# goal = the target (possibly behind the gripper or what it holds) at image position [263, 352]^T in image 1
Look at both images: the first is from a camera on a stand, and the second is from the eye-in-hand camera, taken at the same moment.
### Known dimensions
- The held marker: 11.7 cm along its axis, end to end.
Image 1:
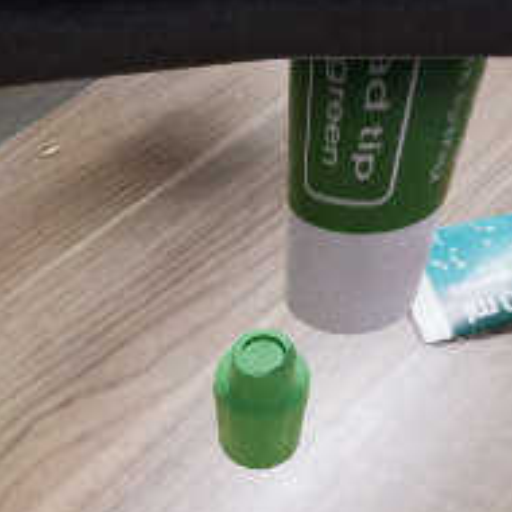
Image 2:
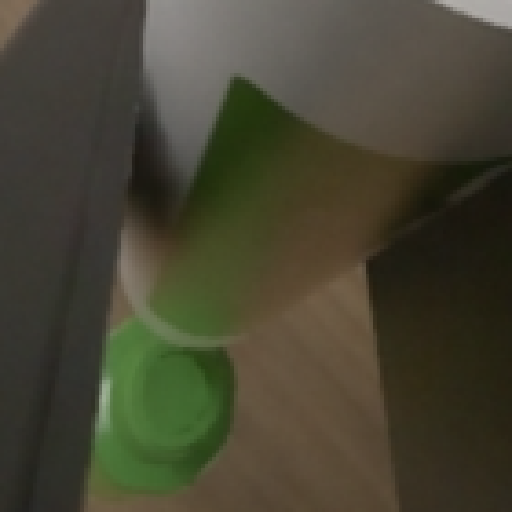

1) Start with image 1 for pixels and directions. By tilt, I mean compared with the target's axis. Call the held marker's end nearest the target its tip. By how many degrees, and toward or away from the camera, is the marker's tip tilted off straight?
8 degrees, toward the camera.

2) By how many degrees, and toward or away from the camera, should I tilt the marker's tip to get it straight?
8 degrees, away from the camera.

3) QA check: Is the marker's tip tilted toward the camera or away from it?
The tip is tilted 8° toward the camera.

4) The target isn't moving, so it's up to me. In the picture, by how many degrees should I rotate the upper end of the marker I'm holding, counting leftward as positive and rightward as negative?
-4°

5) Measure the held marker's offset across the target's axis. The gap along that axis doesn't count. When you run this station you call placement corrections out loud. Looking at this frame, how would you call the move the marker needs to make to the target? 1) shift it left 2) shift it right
1

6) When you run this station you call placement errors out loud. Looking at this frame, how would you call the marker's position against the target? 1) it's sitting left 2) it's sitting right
2
